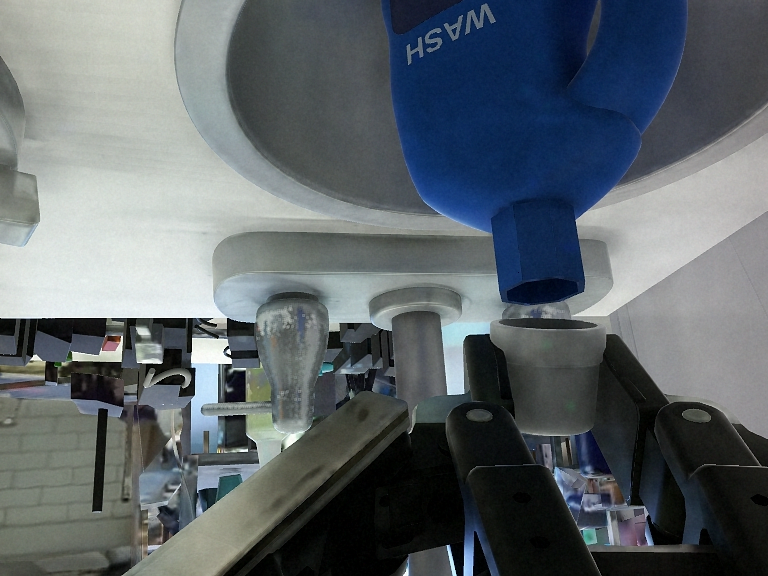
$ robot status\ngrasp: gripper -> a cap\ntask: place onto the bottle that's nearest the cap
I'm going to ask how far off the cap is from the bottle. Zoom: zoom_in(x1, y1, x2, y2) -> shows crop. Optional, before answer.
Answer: zoom_in(480, 240, 700, 460)
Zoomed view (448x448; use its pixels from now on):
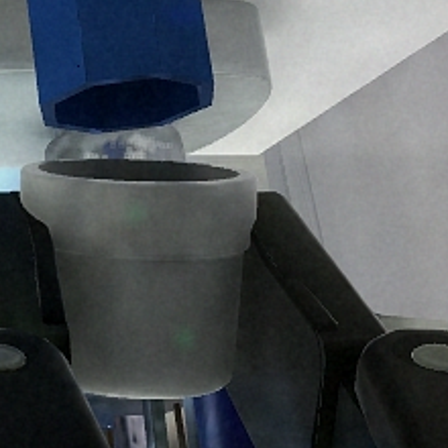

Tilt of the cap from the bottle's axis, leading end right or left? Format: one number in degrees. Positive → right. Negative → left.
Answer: 10

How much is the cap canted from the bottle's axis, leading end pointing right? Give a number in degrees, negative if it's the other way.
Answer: 10

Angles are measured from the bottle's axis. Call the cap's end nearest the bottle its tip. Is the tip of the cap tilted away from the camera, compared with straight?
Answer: No

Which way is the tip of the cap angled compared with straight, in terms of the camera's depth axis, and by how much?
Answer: Toward the camera, 22°
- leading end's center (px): (137,170)
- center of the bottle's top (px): (127,105)
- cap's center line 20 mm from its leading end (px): (132,349)
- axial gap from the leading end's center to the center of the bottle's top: 7.5 mm
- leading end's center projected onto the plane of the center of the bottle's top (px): (127,105)
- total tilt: 24 degrees
